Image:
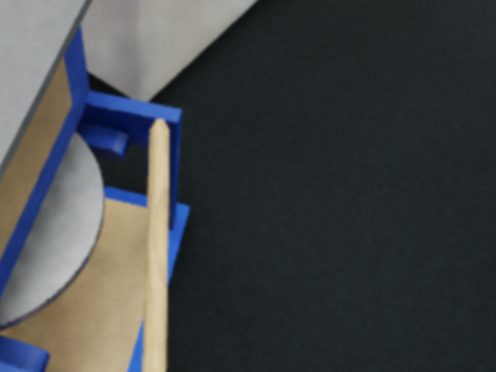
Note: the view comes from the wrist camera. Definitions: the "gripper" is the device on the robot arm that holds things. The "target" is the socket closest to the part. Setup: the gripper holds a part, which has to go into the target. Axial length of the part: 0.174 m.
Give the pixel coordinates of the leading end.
[159, 120]
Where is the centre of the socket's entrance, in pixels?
[153, 133]
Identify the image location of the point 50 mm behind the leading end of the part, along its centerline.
[157, 235]
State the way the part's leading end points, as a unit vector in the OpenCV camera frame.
[0.05, -0.89, 0.45]
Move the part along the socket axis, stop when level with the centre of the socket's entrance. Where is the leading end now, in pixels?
[163, 110]
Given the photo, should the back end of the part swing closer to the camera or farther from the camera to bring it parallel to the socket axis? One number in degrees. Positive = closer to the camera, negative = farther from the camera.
4
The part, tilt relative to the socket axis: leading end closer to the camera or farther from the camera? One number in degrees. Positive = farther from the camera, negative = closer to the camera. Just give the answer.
-4
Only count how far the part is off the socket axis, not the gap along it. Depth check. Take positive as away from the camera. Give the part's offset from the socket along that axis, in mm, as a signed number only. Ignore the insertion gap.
-18
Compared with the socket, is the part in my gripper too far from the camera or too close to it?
It's too close to the camera.
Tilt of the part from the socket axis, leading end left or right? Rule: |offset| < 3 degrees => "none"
Left
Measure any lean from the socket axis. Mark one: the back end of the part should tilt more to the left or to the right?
left
